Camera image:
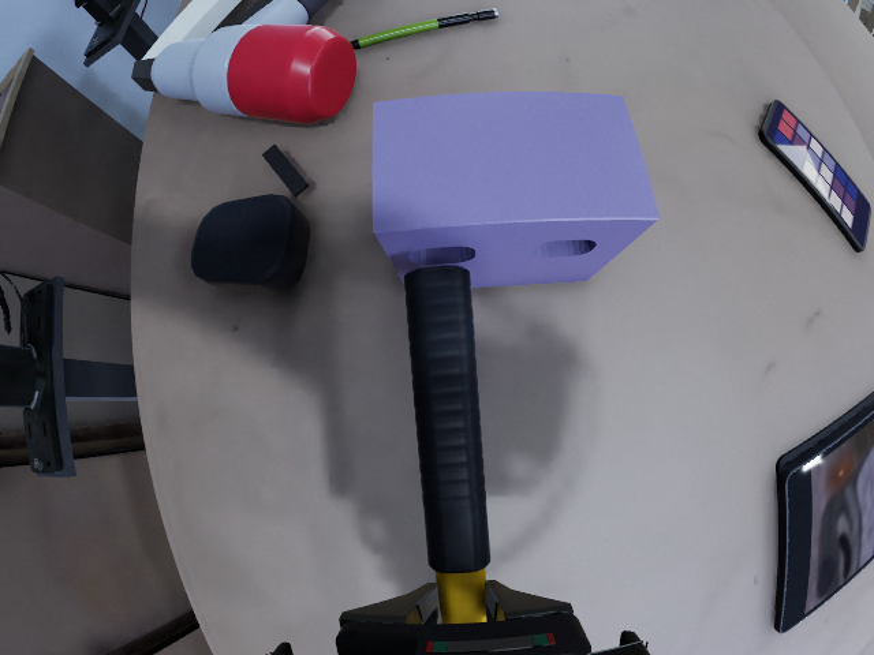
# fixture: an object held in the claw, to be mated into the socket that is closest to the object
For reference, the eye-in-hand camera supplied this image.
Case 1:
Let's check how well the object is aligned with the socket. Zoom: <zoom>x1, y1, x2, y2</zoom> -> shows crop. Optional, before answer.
<zoom>180, 220, 560, 600</zoom>
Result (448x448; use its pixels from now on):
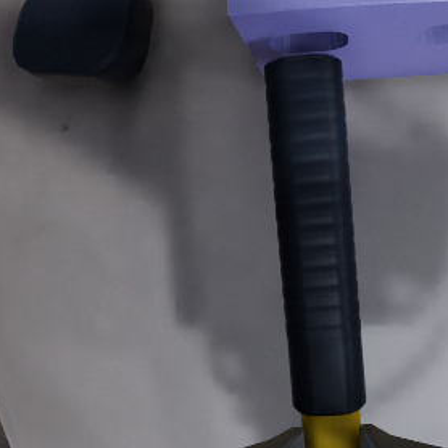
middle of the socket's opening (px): (310, 43)
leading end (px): (302, 60)
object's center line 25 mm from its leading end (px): (307, 126)
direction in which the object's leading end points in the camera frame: [-0.08, -0.99, 0.11]
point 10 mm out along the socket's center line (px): (311, 67)
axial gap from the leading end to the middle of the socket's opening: 7.8 mm
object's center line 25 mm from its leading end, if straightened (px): (306, 126)

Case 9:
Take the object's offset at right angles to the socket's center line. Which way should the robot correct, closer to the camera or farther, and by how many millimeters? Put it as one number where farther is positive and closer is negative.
+3.1 mm

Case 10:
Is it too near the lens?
Yes

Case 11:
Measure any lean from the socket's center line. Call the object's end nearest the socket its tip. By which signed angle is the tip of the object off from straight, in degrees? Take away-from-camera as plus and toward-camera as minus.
-2°
